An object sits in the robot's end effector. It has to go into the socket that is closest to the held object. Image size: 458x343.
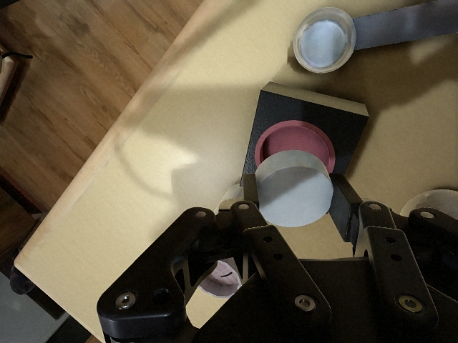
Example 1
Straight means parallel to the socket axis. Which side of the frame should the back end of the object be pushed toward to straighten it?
Left
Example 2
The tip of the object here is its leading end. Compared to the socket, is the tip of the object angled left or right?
Left.
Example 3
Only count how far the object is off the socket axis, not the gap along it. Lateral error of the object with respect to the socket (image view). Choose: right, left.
Right
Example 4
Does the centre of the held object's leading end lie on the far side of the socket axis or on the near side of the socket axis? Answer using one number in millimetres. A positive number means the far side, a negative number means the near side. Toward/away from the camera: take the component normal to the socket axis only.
-3.6
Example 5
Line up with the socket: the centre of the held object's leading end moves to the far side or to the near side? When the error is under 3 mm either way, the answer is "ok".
far side
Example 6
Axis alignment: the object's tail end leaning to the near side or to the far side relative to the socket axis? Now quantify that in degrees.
far side, 4°
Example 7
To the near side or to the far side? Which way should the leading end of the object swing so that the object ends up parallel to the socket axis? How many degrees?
far side, 4°
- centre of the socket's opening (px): (293, 158)
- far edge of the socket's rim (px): (285, 186)
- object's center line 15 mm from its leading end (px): (293, 197)
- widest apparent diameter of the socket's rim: 70 px
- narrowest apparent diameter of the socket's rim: 62 px
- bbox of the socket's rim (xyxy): [259, 125, 329, 188]
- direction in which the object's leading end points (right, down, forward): [0.05, -0.56, 0.83]
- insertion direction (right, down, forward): [0.31, -0.44, 0.84]
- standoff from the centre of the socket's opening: 40.9 mm
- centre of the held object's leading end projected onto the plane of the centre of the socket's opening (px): (297, 154)
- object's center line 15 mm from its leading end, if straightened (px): (286, 194)
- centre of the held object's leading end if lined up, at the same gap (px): (285, 185)
